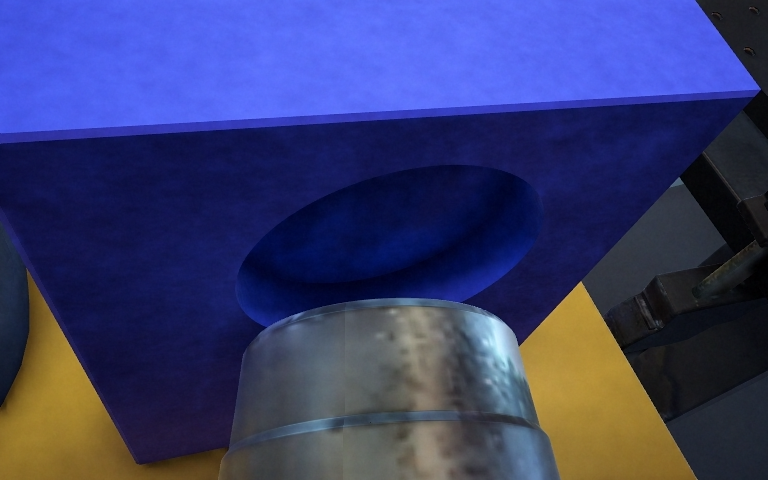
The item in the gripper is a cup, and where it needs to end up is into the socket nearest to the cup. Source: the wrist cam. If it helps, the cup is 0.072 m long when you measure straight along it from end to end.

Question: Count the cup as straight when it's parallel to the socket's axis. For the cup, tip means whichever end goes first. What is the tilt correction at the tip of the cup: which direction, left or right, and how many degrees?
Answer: Left, 11.0°
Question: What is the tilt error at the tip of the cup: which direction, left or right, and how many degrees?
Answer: Right, 11.0°
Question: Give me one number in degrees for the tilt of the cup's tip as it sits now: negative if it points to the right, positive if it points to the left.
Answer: -11.0°
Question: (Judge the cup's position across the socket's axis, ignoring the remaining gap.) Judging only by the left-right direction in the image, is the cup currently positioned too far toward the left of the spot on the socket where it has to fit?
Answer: Yes
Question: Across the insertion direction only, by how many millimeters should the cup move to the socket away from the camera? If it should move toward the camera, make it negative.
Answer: -16 mm
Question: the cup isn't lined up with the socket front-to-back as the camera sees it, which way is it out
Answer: back, away from the camera
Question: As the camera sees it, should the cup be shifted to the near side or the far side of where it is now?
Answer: the near side
